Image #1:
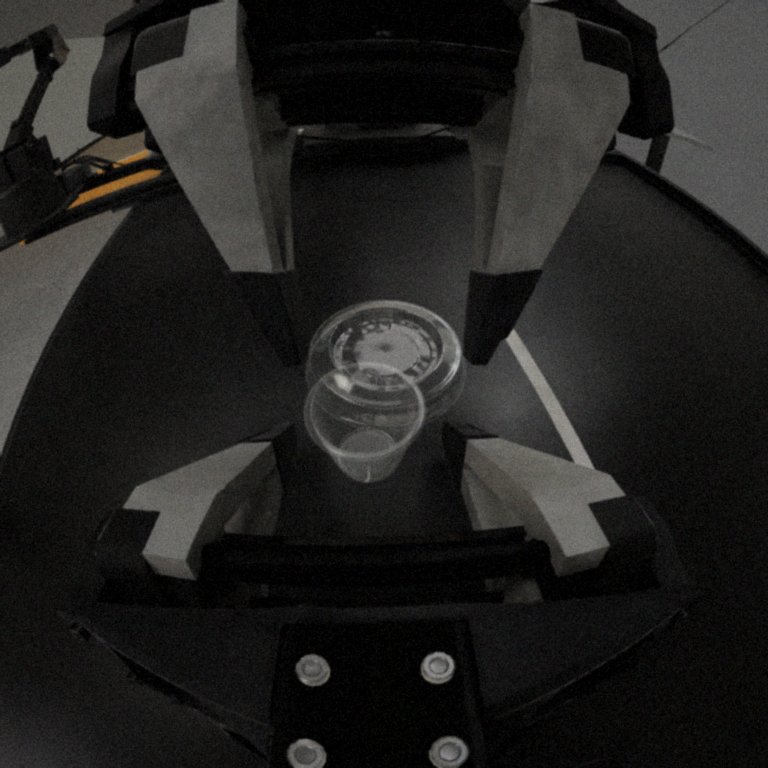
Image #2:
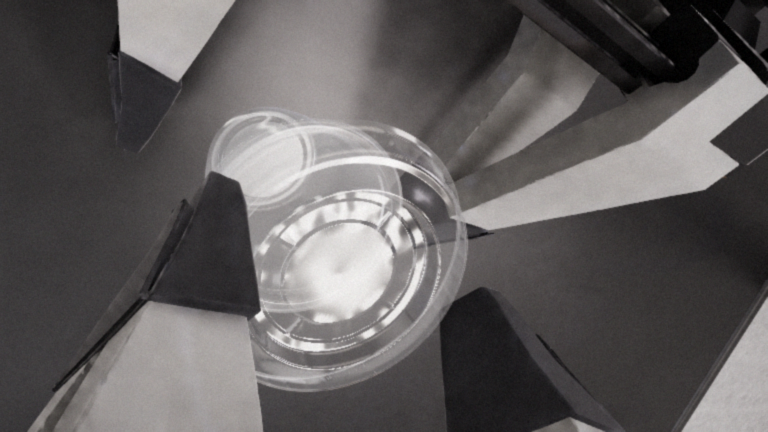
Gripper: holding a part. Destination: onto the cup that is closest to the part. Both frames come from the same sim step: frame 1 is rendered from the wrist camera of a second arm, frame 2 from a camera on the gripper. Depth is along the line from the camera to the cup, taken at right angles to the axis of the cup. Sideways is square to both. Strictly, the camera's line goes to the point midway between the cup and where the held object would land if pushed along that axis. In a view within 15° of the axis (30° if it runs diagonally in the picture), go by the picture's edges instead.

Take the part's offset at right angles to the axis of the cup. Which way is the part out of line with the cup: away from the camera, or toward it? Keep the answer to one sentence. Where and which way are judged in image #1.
It is out of line toward the camera.
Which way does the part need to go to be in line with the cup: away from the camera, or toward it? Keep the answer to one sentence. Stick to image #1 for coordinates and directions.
It needs to go away from the camera.
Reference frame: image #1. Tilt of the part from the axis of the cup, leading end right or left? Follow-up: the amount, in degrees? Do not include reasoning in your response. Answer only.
left, 1 deg
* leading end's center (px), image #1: [386, 363]
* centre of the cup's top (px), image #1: [364, 405]
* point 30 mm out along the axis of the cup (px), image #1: [359, 344]
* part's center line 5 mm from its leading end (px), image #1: [386, 351]
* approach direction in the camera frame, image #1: [0.01, 0.64, 0.76]
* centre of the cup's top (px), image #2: [306, 223]
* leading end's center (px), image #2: [330, 258]
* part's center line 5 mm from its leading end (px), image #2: [340, 274]
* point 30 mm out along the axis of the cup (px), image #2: [359, 305]
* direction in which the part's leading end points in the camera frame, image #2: [-0.38, -0.44, 0.81]
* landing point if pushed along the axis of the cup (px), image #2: [285, 191]
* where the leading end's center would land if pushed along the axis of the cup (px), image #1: [386, 415]
